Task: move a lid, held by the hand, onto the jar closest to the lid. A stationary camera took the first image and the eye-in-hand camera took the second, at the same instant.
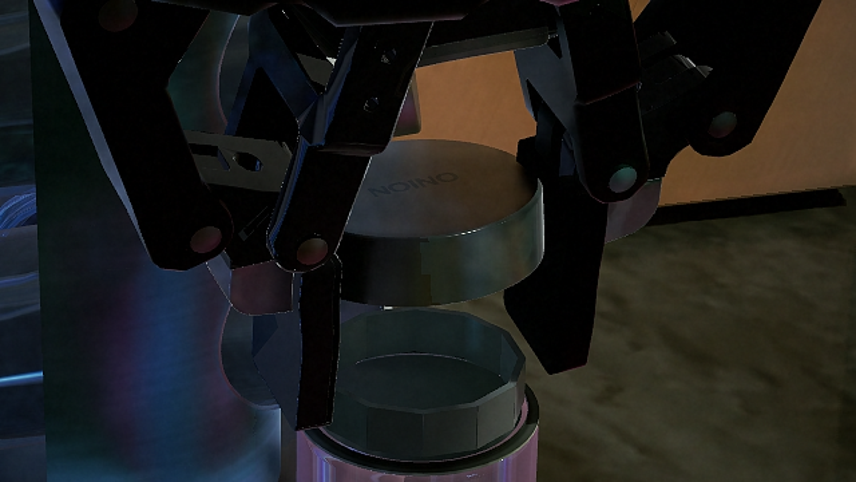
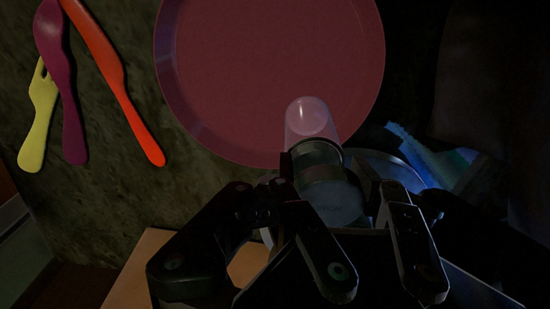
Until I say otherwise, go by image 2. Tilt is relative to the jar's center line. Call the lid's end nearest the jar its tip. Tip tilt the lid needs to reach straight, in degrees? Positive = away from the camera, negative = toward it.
+5°
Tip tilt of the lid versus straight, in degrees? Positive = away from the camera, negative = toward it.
-5°
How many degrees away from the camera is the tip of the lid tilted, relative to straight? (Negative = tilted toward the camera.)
-5°
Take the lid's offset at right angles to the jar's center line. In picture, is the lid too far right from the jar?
Yes
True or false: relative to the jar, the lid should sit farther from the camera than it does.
True
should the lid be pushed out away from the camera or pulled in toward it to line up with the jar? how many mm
pushed out away from the camera, 2.9 mm
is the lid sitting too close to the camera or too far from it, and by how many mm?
too close to the camera, 2.9 mm
